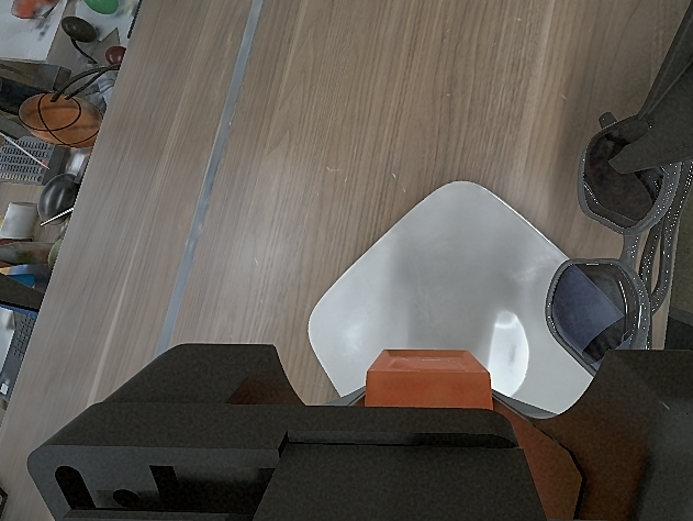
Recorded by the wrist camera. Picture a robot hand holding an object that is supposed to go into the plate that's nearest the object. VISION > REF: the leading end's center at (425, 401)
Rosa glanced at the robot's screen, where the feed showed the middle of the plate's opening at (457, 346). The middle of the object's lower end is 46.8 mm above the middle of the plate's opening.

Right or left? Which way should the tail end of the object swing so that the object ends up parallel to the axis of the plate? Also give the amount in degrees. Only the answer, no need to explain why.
left, 9 degrees
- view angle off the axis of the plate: 22 degrees
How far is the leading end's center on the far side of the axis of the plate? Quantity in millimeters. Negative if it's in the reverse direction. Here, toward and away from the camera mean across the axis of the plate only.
17.8
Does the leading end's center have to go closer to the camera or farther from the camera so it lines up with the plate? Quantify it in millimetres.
closer, 17.8 mm
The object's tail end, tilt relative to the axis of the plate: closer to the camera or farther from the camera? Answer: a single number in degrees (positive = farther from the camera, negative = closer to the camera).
-17
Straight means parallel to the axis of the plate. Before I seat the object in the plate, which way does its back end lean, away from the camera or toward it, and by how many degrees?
Toward the camera, by 17 degrees.
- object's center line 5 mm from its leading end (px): (426, 404)
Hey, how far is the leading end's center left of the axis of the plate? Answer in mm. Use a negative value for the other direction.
8.5
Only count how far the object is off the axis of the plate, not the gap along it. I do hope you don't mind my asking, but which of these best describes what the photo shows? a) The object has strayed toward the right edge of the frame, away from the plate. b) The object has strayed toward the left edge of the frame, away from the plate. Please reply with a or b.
b
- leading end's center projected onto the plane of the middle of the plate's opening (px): (439, 363)
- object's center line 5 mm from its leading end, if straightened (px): (423, 406)
